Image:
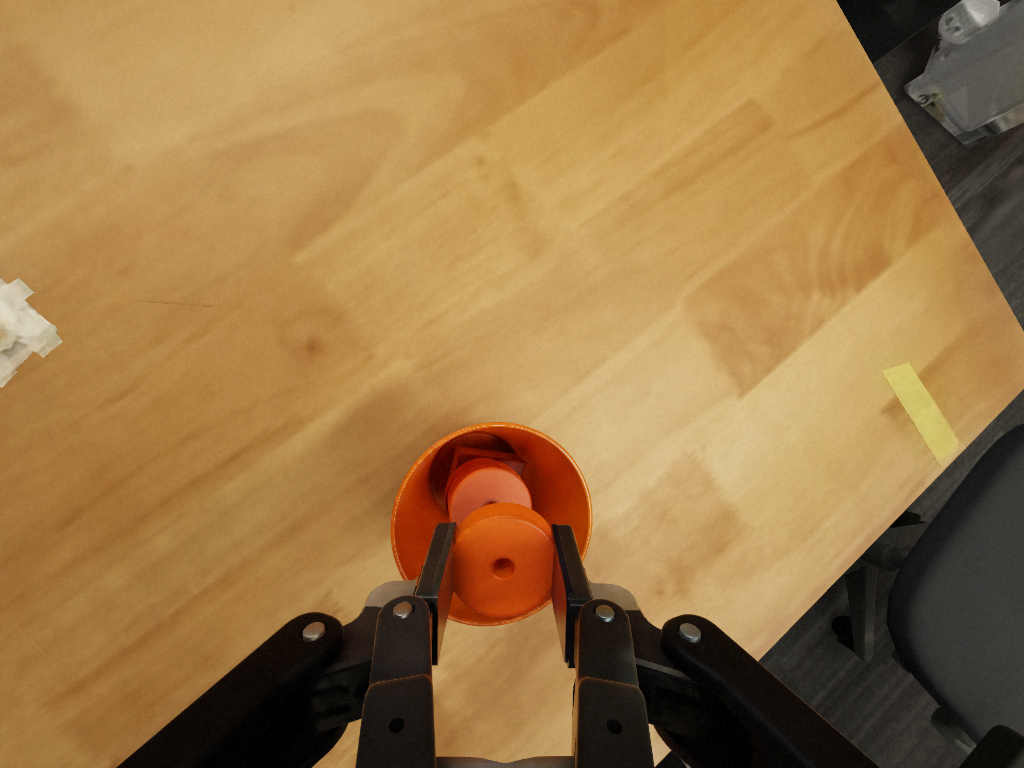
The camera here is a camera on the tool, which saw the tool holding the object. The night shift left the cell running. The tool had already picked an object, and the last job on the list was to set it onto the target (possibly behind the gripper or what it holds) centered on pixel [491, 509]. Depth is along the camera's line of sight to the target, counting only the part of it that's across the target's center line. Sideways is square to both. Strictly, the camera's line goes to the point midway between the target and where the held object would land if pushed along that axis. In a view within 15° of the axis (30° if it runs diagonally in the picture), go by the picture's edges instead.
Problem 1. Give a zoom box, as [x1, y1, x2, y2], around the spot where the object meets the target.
[390, 410, 620, 640]
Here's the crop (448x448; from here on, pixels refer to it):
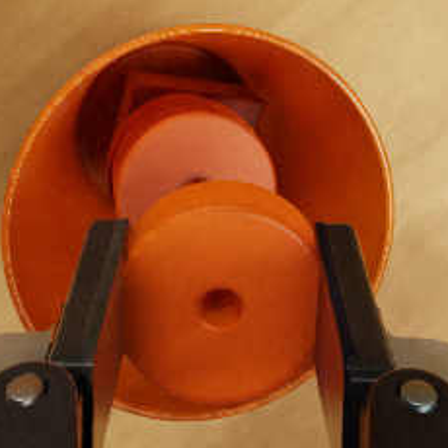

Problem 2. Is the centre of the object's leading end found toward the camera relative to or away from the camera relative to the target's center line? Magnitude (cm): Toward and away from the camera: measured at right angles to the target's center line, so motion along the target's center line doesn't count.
Away, 0.32 cm

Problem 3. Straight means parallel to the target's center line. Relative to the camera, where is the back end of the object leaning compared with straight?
Away from the camera

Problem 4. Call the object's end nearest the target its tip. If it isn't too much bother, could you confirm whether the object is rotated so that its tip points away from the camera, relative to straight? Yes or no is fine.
No

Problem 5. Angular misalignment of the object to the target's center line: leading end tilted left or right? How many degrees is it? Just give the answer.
Right, 13 deg
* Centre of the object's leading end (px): (221, 274)
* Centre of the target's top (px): (198, 194)
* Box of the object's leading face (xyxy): [119, 178, 323, 365]
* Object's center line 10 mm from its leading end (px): (221, 309)
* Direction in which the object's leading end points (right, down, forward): [-0.02, -0.18, 0.98]
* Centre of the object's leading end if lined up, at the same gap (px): (224, 253)
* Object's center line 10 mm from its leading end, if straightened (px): (231, 298)
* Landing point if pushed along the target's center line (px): (196, 211)
